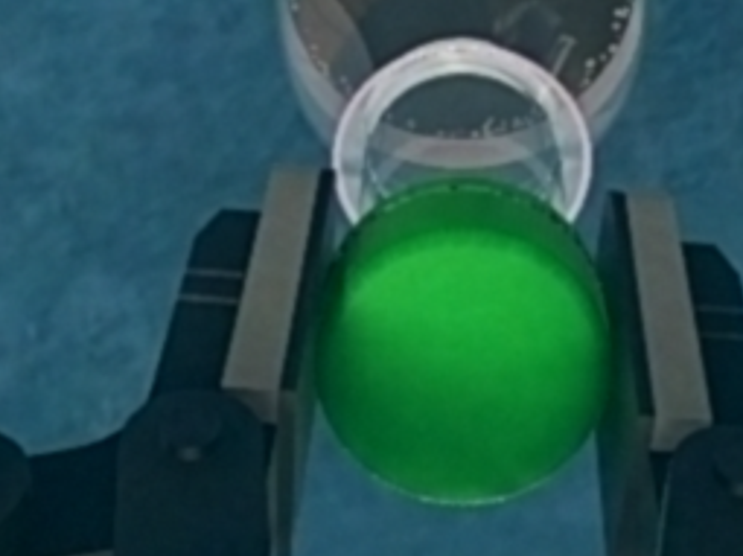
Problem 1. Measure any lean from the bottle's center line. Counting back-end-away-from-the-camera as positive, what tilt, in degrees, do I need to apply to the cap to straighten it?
9 degrees
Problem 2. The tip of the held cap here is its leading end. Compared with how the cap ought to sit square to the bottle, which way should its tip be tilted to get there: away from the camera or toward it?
Toward it
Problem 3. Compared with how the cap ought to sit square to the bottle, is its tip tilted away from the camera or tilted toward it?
Away from the camera
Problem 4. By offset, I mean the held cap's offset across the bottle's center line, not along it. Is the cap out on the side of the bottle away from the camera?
Yes
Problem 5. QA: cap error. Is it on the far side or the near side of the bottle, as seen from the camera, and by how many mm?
Far side, 1.8 mm
